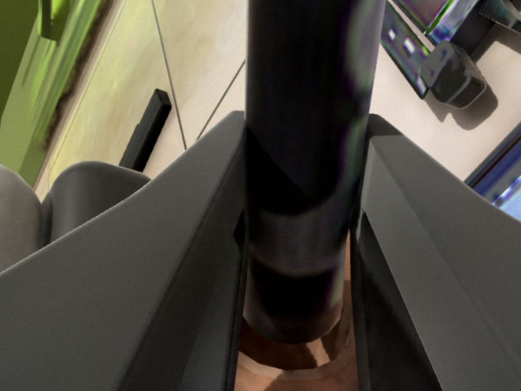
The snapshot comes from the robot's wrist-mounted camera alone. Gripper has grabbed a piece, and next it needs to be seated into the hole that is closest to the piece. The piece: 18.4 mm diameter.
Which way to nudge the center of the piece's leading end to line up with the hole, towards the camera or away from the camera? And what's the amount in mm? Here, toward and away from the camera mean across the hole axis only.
Towards, 1.3 mm
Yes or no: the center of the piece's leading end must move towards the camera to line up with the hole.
Yes
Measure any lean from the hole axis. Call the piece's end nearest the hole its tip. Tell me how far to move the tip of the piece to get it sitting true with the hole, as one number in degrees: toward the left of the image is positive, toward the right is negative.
2.9°
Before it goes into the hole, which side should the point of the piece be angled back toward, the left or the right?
It should be angled back toward the left.
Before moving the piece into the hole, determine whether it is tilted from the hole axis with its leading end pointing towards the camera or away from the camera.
Away
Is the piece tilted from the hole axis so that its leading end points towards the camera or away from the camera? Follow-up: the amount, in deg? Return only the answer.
Away, 10.2°
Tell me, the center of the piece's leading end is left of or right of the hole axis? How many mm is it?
Right, 0.4 mm
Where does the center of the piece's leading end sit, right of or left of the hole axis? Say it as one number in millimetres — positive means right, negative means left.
0.4
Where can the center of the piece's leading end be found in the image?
[290, 305]
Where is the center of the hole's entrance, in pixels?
[286, 319]
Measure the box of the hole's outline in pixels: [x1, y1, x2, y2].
[223, 278, 349, 370]
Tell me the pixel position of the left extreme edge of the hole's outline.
[223, 308]
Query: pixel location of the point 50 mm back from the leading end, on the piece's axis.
[310, 51]
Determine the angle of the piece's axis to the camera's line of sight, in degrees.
37.7°
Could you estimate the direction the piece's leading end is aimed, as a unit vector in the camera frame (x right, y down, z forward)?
[-0.01, 0.74, 0.67]
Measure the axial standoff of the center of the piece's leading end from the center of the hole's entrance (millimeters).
2.5 mm
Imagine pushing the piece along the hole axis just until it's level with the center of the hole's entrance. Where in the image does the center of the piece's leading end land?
[289, 315]
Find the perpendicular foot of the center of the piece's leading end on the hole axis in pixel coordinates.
[288, 310]
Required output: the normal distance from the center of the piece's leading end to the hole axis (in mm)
1.3 mm
